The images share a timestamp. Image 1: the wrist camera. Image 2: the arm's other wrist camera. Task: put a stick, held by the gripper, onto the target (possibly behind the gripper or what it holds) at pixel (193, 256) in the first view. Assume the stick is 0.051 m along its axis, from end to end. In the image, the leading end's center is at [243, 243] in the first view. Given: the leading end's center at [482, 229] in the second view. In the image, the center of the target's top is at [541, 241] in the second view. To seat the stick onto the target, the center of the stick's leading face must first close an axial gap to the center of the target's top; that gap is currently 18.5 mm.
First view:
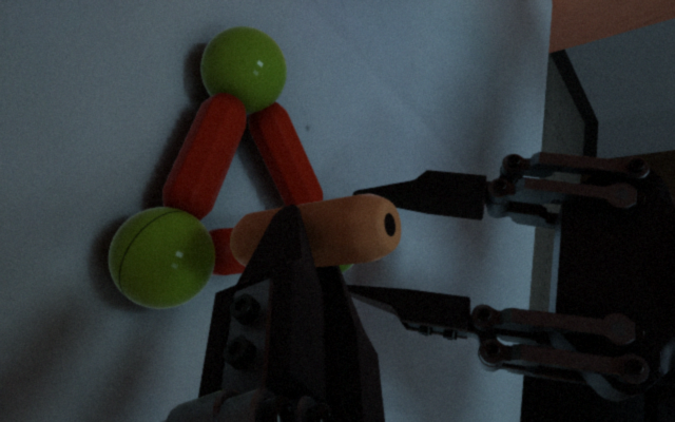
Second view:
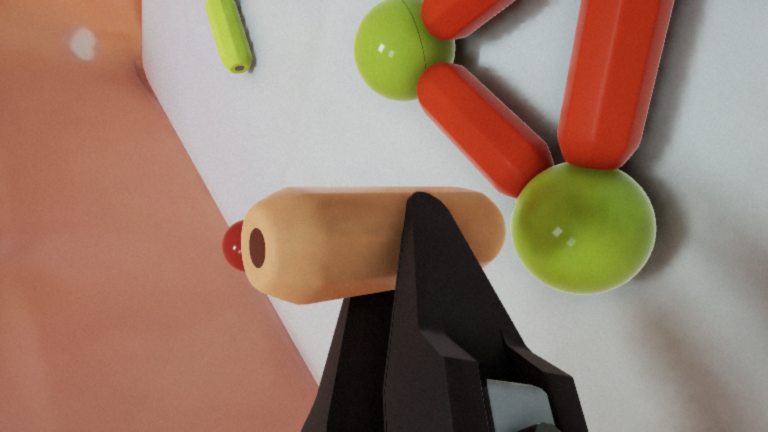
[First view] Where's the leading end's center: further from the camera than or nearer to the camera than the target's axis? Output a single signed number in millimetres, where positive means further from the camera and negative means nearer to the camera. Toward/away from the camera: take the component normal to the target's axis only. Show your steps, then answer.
The first view: leading end at [243, 243], target at [193, 256]
The second view: leading end at [482, 229], target at [541, 241]
Let g be the gap along the axis, d the offset away from the first view's camera, and s the offset downward in the first view
s ≈ -3.3 mm
In the first view it looks 15.1 mm out along the axis: 0.56 g + 0.83 d + 0.01 s = 15.1
In the second view it looks 10.2 mm out along the axis: 0.59 g - 0.5 d - 0.64 s = 10.2
Solving: g = 18.6 mm, d = 5.7 mm
=> +5.7
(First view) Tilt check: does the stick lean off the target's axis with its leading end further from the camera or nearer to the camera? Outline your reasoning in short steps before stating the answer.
Leading end at [243, 243]
50 mm back along its center line: [388, 225]
If it were straight, that would be at [376, 235]
The difference has a component of 14.3 px further from the camera
At about 2.3 px/mm, that's 14.3 / 2.3 = 6.2 mm
Its rear end leans asin(6.2 / 50) = 7° that way, so its leading end points nearer to the camera
=> nearer
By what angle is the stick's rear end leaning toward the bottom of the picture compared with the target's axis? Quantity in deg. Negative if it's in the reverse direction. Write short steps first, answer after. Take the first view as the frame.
Leading end at [243, 243]
50 mm back along its center line: [388, 225]
If it were straight, that would be at [376, 235]
The difference has a component of 10.2 px toward the top of the picture
At about 4.0 px/mm, that's 10.2 / 4.0 = 2.6 mm
Its rear end leans asin(2.6 / 50) = 3° that way, so its leading end points toward the bottom of the picture
=> -3
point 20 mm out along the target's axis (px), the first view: [232, 254]
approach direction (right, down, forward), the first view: [-0.76, 0.08, 0.64]
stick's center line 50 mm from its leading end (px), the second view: [260, 248]
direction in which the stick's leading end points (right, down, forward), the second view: [0.79, -0.04, 0.61]
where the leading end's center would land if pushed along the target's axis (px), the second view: [533, 214]
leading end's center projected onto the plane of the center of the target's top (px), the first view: [207, 245]
